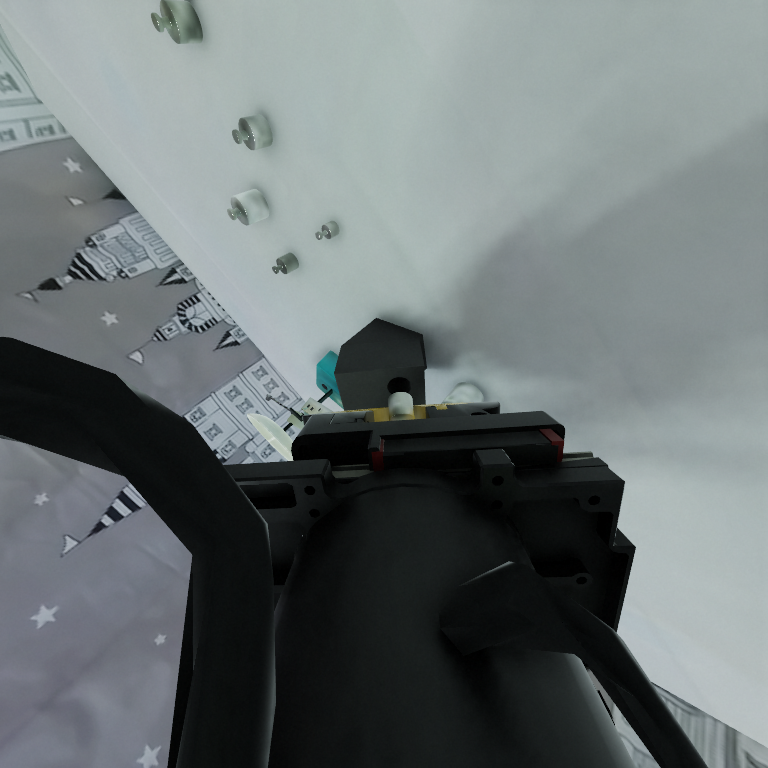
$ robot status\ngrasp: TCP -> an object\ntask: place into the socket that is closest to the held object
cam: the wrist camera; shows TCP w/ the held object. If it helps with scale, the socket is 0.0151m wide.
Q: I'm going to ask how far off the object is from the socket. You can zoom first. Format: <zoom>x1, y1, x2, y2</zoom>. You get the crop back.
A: <zoom>340, 350, 440, 450</zoom>
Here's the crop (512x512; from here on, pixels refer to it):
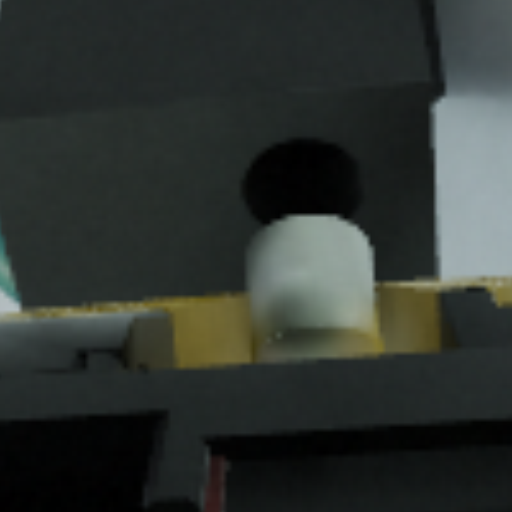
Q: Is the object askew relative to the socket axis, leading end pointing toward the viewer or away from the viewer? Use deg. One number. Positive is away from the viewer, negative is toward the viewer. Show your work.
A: Leading end at (307, 249)
10 mm back along its center line: (313, 322)
If it were straight, that would be at (310, 308)
The difference has a component of 16.5 px away from the viewer
At about 6.7 px/mm, that's 16.5 / 6.7 = 2.5 mm
Its rear end leans asin(2.5 / 10) = 14° that way, so its leading end points toward the viewer
=> -14
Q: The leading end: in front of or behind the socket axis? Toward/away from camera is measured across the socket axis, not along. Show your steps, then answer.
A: Leading end at (307, 249), socket at (303, 188)
Gap along the axis ≈ 13.4 mm
Pushed straight in, it lands at (303, 178)
Its miss has a component of 10.2 px toward the viewer
Scale that way ≈ 6.46 px/mm
Offset = 10.2 / 6.46 = 1.6 mm
=> in front
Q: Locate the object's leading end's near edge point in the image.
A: (305, 211)
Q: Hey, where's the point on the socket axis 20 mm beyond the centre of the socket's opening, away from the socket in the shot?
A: (309, 298)
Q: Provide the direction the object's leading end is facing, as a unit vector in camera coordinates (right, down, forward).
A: [-0.03, -0.78, 0.63]
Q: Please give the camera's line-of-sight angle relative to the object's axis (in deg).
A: 54
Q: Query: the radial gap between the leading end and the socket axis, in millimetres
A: 1.6
